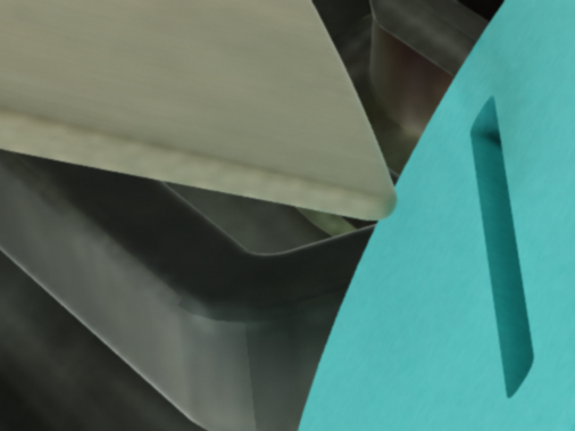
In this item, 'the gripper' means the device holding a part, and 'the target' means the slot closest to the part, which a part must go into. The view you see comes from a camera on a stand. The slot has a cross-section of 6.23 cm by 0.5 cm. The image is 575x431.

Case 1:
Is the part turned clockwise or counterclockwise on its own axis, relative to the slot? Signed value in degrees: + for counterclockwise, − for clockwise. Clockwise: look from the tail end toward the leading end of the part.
3.8
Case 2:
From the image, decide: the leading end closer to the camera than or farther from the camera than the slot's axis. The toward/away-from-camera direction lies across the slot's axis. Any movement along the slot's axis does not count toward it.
farther
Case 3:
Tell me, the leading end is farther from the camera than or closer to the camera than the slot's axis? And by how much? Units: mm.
farther, 29.0 mm
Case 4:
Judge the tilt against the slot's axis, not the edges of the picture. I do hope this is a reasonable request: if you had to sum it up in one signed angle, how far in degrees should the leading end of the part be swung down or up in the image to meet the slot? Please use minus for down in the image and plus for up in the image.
-14.5°
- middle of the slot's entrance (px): [500, 238]
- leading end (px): [355, 99]
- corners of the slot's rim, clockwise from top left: [493, 90], [535, 363], [507, 404], [469, 127]
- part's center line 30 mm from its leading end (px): [85, 40]
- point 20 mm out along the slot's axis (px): [328, 150]
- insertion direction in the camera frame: [0.85, 0.41, 0.33]
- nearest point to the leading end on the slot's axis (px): [390, 181]
